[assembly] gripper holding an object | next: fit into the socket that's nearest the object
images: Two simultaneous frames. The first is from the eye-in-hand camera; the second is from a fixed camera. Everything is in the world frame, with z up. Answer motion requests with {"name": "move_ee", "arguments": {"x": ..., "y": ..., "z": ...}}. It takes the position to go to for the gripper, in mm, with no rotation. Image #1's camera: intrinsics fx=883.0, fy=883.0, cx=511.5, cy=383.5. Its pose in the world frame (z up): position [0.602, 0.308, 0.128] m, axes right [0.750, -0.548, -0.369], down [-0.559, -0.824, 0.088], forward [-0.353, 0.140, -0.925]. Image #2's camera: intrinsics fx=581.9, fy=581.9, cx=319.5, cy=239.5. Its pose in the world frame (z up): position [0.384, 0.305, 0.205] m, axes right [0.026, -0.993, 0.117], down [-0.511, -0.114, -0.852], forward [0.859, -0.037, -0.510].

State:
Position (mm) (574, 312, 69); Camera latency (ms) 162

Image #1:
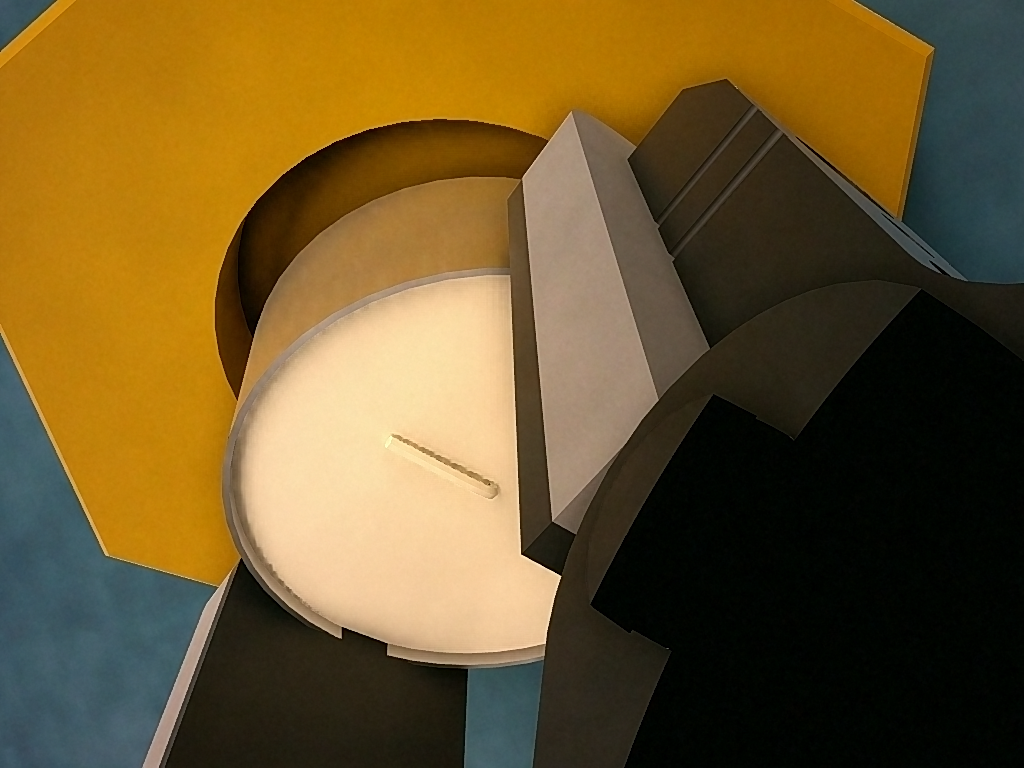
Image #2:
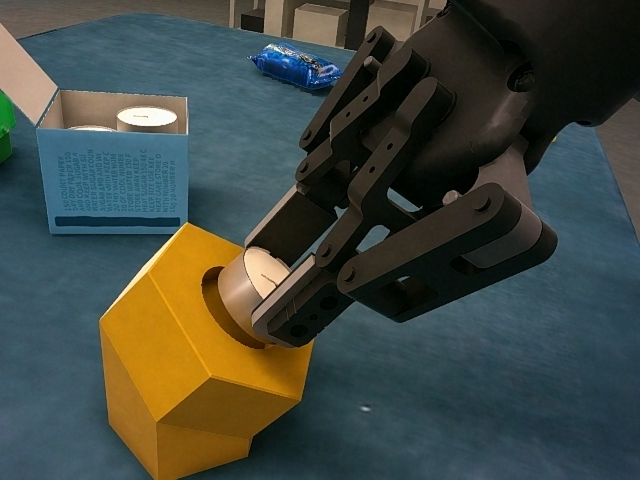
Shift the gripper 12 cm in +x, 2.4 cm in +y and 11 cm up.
{"name": "move_ee", "arguments": {"x": 694, "y": 336, "z": 179}}
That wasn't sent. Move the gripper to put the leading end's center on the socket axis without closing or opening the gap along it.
{"name": "move_ee", "arguments": {"x": 573, "y": 314, "z": 71}}
